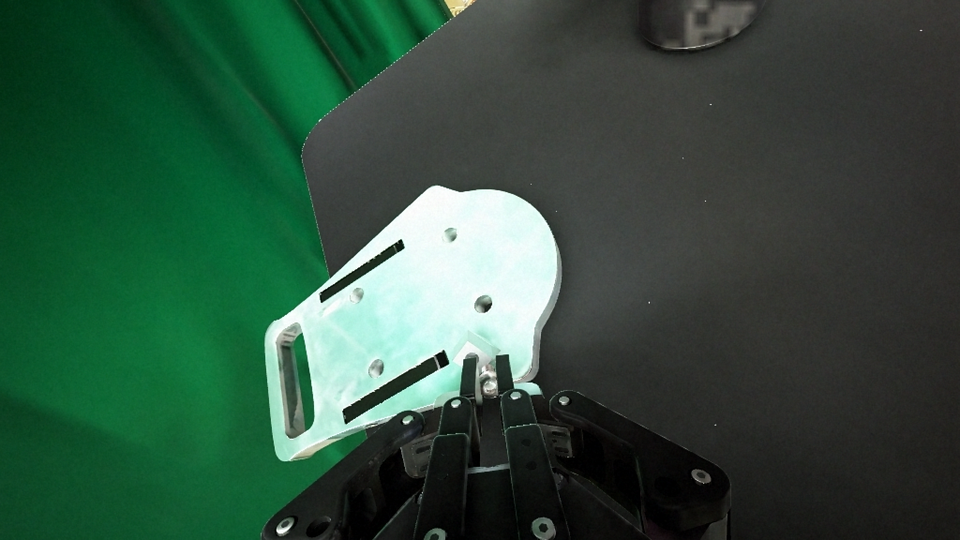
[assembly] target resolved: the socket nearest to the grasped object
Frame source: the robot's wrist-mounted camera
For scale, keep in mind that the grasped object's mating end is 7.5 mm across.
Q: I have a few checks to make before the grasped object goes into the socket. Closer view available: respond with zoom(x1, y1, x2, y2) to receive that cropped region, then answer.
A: zoom(430, 310, 530, 410)
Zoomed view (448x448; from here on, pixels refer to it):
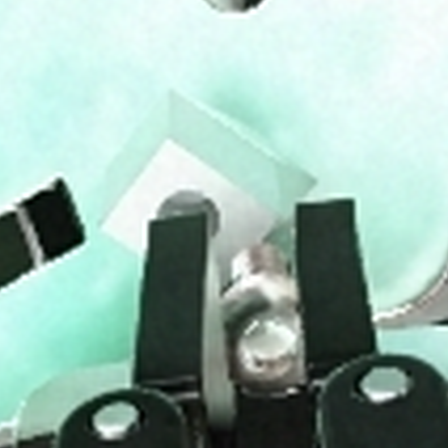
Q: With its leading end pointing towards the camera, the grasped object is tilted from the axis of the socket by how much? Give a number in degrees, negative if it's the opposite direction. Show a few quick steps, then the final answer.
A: Leading end at (262, 271)
20 mm back along its center line: (267, 335)
If it were straight, that would be at (270, 351)
The difference has a component of 15.8 px closer to the camera
At about 8.03 px/mm, that's 15.8 / 8.03 = 2.0 mm
Its rear end leans asin(2.0 / 20) = 6° that way, so its leading end points farther from the camera
Final answer: -6
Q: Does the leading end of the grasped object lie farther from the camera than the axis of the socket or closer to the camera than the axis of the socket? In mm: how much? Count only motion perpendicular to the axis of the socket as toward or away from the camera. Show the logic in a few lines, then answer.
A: Leading end at (262, 271), socket at (187, 220)
Gap along the axis ≈ 0.7 mm
Pushed straight in, it lands at (261, 269)
Its miss has a component of 53.8 px farther from the camera
Scale that way ≈ 7.3 px/mm
Offset = 53.8 / 7.3 = 7.4 mm
Final answer: farther, 7.4 mm
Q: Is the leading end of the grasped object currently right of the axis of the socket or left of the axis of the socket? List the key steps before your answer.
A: Leading end at (262, 271), socket at (187, 220)
Gap along the axis ≈ 0.7 mm
Pushed straight in, it lands at (261, 269)
Its miss has a component of 70.8 px right
Scale that way ≈ 7.77 px/mm
Offset = 70.8 / 7.77 = 9.1 mm
Final answer: right
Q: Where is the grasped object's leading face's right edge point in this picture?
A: (291, 270)
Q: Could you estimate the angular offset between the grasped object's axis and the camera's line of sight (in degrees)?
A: 21 degrees
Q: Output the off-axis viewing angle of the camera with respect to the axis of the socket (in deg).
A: 24 degrees
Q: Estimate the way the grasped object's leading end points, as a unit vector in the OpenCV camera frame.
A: [-0.01, -0.07, 1.00]
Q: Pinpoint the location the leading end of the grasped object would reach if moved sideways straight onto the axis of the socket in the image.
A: (187, 222)
